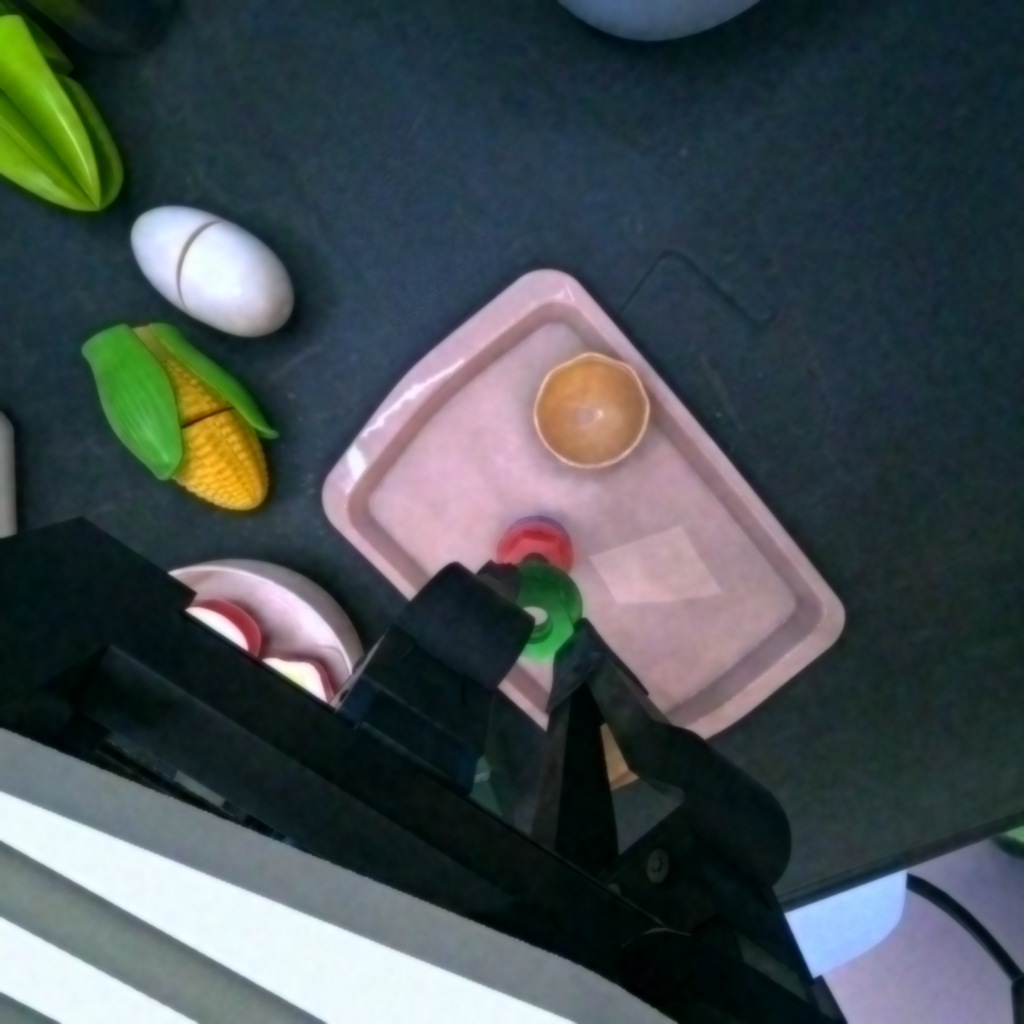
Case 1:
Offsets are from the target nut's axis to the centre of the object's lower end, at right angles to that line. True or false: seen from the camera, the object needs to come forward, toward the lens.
True
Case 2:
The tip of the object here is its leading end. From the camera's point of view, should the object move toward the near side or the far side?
Toward the near side.
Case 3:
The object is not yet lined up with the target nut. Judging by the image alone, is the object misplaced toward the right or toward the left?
Toward the left
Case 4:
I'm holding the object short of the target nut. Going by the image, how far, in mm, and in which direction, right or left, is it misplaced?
1.1 mm, left
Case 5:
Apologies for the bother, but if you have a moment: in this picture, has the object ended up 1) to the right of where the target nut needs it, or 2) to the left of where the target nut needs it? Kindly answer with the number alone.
2
